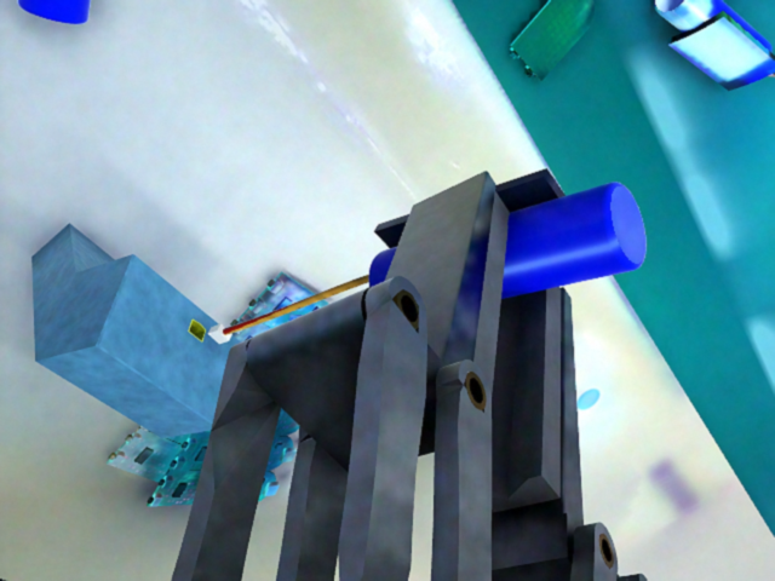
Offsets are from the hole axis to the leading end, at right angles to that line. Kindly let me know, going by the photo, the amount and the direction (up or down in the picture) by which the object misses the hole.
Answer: Down, 3.1 mm
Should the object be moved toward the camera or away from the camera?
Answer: toward the camera
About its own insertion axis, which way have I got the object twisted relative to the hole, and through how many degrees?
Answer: Clockwise, through 10 degrees.
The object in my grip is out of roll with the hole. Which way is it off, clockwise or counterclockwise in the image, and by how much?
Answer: Clockwise, by 10°.
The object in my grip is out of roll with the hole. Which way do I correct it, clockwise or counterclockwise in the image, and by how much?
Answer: Counterclockwise, by 10°.
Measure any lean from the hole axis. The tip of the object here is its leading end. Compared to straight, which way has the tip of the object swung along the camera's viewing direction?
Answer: Away from the camera
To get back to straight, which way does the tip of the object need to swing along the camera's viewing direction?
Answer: Toward the camera
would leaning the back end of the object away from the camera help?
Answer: yes
